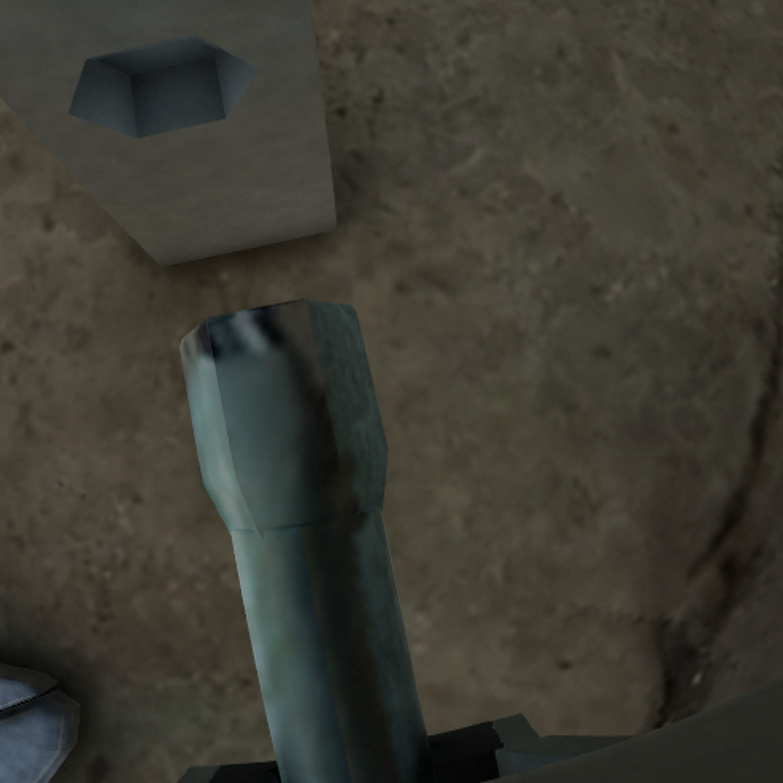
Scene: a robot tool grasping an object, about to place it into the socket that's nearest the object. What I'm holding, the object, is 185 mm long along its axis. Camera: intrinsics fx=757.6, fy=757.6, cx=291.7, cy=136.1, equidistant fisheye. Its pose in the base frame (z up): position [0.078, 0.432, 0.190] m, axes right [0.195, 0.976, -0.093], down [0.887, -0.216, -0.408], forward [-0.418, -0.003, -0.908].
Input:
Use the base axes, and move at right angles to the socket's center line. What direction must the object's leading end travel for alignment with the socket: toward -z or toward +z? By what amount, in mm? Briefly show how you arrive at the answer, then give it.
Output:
Move to the right ≈ -9.7 mm, along [0.00, 0.99, -0.13]
Move further from the camera ≈ -10.5 mm, along [0.00, -0.13, -0.99]
z: -9.7 × -0.13 + -10.5 × -0.99 = 11.7 mm
Answer: +z, 11.7 mm
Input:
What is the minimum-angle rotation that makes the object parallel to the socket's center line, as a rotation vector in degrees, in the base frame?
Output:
[0, 0, 1]
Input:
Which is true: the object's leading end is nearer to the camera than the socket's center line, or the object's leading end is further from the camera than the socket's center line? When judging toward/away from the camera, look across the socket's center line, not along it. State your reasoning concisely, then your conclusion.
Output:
Leading end at [265, 321], socket at [161, 91]
Gap along the axis ≈ 35.7 mm
Pushed straight in, it lands at [226, 113]
Its miss has a component of 31.4 px further from the camera
Scale that way ≈ 2.98 px/mm
Offset = 31.4 / 2.98 = 10.5 mm
Answer: Further
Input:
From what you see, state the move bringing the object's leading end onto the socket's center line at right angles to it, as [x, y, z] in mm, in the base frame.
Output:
[0.0, -8.2, 11.7]
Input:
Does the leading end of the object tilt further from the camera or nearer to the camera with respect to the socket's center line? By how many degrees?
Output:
0°
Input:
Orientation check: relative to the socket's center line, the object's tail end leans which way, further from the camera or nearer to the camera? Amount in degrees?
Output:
0°
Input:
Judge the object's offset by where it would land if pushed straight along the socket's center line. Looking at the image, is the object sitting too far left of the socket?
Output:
No
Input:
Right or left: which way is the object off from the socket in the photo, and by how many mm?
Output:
Right, 9.7 mm
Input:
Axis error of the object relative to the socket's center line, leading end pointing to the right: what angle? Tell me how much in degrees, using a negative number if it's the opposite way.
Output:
1
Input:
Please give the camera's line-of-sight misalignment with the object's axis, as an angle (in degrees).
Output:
78°
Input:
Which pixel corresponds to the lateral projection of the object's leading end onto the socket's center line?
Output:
[195, 318]
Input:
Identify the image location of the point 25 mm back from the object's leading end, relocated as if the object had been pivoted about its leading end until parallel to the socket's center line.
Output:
[298, 485]
